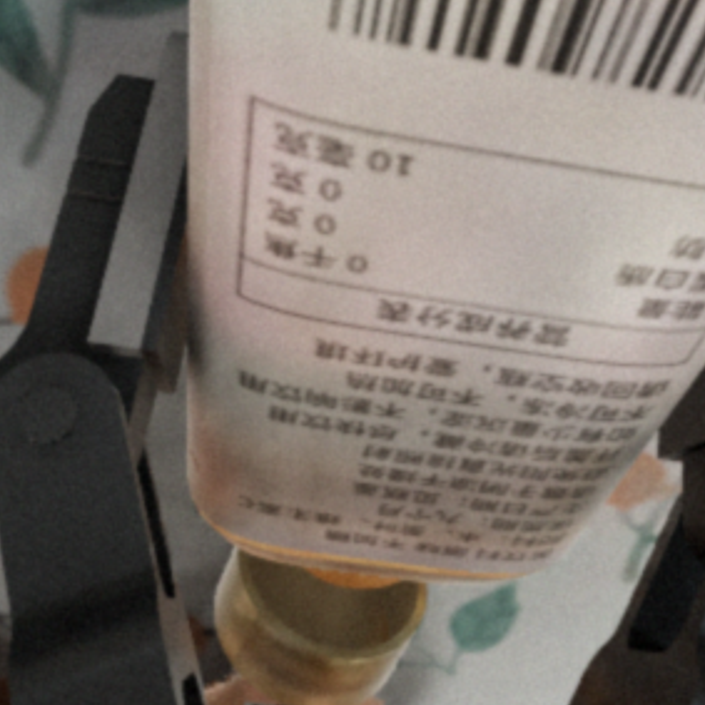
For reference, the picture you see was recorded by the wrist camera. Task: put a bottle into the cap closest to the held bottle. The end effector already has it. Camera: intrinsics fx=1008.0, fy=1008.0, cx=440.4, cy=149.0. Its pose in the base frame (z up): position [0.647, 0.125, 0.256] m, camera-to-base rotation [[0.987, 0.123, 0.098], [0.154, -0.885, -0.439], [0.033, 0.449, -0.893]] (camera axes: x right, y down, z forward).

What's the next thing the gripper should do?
Swing the bottle's tail end 4 degrees right and 23 degrees to the far side, pivoting on its leading end. Move the bottle 1.7 mm right and 1.9 mm to the far side. Then slide it straight in.
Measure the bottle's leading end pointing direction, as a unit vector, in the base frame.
[-0.03, -0.94, -0.35]
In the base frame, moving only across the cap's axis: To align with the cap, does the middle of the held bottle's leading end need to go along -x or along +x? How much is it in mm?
+x, 2.1 mm
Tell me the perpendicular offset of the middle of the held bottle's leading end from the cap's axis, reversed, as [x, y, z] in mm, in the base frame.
[2.1, -0.5, -1.3]
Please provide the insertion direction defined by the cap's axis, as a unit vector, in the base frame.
[-0.23, -0.97, 0.00]
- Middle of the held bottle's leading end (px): (362, 493)
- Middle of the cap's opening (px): (334, 566)
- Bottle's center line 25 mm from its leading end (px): (380, 432)
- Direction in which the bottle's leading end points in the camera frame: [-0.18, 0.67, 0.72]
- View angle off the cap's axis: 43 degrees
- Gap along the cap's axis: 21.7 mm
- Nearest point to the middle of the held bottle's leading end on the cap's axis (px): (372, 491)
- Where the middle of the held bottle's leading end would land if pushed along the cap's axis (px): (324, 569)
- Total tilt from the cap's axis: 23 degrees
